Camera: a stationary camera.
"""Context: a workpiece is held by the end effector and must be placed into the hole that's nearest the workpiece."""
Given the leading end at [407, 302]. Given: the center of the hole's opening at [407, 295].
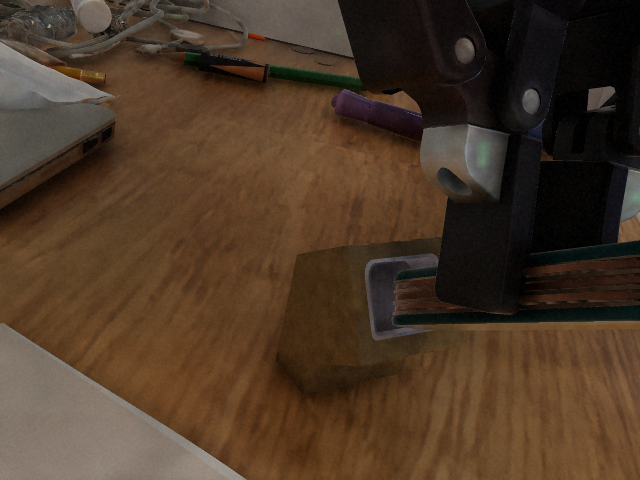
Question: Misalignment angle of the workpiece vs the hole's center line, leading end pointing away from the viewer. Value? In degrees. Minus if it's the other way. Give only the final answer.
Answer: 1
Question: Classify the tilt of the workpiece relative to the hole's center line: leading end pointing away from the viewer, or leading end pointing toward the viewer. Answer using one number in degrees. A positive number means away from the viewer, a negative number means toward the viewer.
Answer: 1
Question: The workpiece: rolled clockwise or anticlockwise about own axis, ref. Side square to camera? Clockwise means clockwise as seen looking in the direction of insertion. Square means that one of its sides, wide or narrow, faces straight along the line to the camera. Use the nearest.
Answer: clockwise
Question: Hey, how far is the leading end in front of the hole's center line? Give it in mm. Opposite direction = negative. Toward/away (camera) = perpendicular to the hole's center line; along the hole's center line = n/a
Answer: 1
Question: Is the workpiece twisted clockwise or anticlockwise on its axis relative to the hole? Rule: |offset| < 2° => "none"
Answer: clockwise
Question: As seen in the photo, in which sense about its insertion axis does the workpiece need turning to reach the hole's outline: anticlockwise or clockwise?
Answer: anticlockwise
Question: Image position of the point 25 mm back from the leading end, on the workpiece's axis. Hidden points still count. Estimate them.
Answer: [467, 298]
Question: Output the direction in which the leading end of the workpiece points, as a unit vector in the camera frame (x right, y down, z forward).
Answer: [-0.50, 0.11, 0.86]
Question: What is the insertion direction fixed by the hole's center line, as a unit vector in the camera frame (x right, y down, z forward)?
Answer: [-0.53, 0.11, 0.84]
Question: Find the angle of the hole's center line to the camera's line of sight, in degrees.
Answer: 38
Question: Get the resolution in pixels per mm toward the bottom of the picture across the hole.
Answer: 3.6
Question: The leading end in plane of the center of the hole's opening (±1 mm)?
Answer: yes
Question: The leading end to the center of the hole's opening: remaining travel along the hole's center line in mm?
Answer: 1 mm
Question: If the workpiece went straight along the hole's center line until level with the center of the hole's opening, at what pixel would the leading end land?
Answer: [406, 302]
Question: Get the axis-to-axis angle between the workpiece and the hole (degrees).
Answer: 1
